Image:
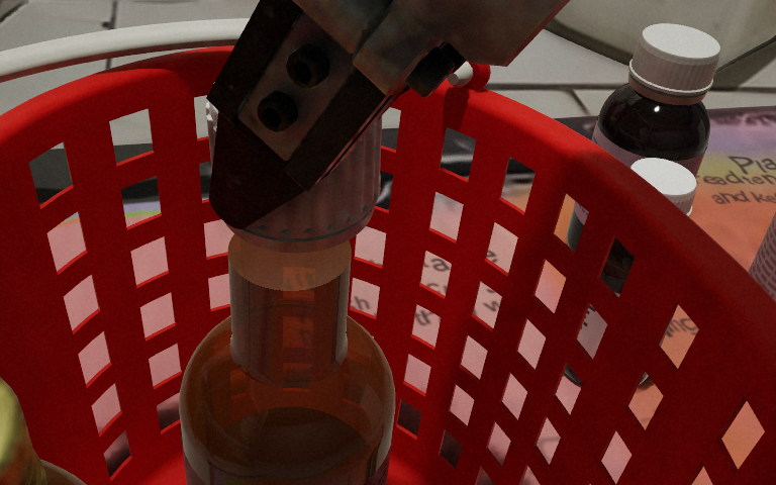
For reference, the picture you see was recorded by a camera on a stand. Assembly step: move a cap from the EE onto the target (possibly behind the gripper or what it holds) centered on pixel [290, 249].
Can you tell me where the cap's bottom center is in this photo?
(297, 202)
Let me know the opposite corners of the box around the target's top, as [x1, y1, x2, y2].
[227, 212, 351, 291]
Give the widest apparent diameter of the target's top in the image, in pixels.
124 px
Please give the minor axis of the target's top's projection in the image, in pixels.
79 px
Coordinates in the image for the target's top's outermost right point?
(352, 250)
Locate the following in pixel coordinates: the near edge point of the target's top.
(289, 291)
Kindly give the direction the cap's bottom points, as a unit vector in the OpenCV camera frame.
[-0.05, 0.74, 0.67]
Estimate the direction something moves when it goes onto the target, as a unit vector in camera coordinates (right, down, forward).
[-0.08, 0.78, 0.63]
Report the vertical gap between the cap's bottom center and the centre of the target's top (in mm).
5.6 mm
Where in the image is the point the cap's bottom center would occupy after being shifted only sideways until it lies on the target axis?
(290, 226)
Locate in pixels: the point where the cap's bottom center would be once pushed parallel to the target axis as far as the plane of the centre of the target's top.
(297, 224)
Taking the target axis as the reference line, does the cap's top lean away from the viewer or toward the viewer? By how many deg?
toward, 3°
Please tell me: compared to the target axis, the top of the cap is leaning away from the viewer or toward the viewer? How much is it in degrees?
toward, 3°
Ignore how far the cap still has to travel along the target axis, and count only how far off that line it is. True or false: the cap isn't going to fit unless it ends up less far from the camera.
True
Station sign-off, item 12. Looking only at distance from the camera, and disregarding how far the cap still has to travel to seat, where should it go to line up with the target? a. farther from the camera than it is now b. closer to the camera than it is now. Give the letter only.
b
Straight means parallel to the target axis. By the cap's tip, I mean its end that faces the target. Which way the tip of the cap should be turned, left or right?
It should be turned to the left.
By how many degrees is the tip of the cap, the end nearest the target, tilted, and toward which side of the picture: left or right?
2° to the right
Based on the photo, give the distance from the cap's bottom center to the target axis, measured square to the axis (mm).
8.1 mm
